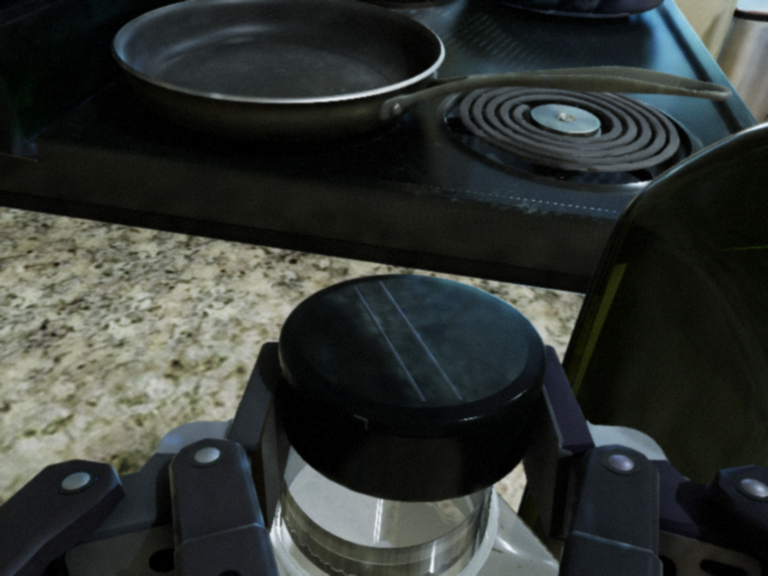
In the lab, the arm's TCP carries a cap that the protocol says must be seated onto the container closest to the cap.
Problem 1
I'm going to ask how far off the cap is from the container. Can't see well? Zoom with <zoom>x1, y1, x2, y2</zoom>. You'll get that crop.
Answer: <zoom>170, 116, 630, 576</zoom>
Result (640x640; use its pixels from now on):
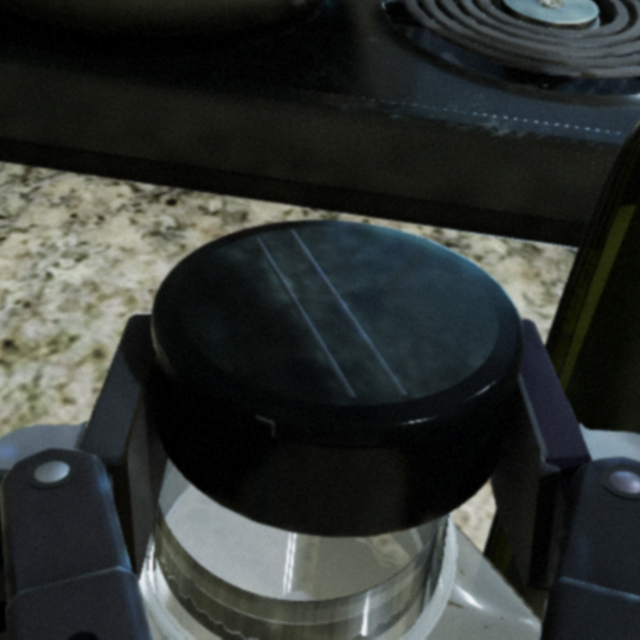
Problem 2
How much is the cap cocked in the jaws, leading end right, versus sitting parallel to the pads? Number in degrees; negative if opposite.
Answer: -2
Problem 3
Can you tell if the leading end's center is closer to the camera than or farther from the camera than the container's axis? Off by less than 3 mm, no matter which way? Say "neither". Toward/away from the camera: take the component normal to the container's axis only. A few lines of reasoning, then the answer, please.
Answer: Leading end at (329, 405), container at (300, 466)
Gap along the axis ≈ 8.9 mm
Pushed straight on, it lands at (325, 441)
Its miss has a component of 27.1 px farther from the camera
Scale that way ≈ 4.98 px/mm
Offset = 27.1 / 4.98 = 5.4 mm
Answer: Farther
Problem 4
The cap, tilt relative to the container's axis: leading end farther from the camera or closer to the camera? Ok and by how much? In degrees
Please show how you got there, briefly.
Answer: If it were straight, the cap would be seen about 41° from end-on
It's seen about 50° from end-on
Its top leans 50 - 41 = 9° farther from the camera, so its leading end points closer to the camera
Answer: Closer, 9°
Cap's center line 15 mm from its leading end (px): (336, 327)
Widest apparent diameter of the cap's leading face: 351 px
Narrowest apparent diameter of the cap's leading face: 229 px
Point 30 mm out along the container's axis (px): (311, 331)
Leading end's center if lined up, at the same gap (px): (303, 429)
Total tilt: 9°
